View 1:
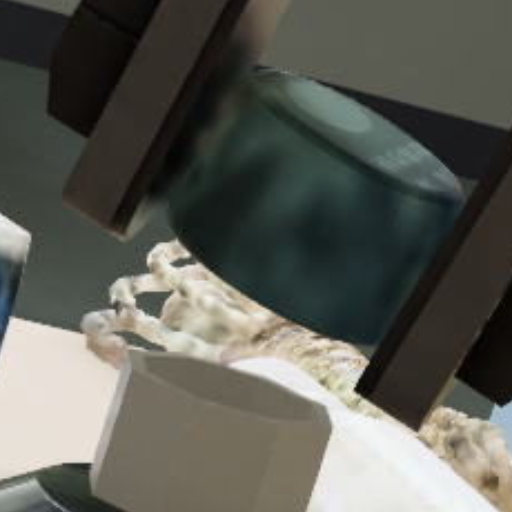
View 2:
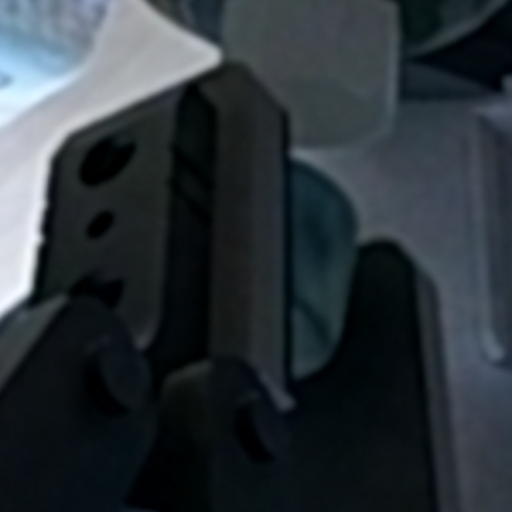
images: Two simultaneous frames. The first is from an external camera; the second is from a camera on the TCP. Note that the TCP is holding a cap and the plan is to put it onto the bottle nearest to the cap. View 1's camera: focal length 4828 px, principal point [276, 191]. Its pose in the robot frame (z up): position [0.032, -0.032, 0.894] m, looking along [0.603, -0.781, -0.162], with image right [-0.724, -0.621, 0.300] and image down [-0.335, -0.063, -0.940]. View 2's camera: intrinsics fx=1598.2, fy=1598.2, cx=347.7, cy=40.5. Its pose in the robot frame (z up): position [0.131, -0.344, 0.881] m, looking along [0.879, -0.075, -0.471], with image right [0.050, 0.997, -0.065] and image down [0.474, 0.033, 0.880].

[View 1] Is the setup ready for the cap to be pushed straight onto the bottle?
No. Tilt the cap's back end 12° left and 4° to the far side, pivoting on its leading end. Shift the cap 0.8 mm left and 6.5 mm to the near side. Then push it straight on.

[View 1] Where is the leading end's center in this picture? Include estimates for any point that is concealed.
[274, 278]

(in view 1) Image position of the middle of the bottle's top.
[230, 387]

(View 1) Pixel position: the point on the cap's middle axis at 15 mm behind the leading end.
[357, 136]

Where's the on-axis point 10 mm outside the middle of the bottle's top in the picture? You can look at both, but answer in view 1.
[264, 281]

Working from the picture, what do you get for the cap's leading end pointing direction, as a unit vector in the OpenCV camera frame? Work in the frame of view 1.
[-0.49, 0.84, 0.22]

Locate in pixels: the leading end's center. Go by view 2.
[247, 205]

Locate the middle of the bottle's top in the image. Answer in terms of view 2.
[304, 115]

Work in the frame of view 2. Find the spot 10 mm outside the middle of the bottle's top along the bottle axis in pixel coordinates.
[297, 202]

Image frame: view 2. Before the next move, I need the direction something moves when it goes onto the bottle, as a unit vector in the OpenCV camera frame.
[0.07, -0.88, 0.47]

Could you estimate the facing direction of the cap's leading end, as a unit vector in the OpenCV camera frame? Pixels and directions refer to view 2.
[0.15, -0.76, 0.64]

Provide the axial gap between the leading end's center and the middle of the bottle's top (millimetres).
9.3 mm

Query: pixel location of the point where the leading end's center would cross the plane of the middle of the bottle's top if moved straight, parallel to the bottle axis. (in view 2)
[255, 126]

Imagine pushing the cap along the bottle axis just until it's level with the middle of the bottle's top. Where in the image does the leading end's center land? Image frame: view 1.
[243, 376]

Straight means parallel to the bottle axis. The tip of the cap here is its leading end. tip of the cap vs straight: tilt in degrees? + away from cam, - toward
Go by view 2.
+11°

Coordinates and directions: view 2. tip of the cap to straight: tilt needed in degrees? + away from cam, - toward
-11°
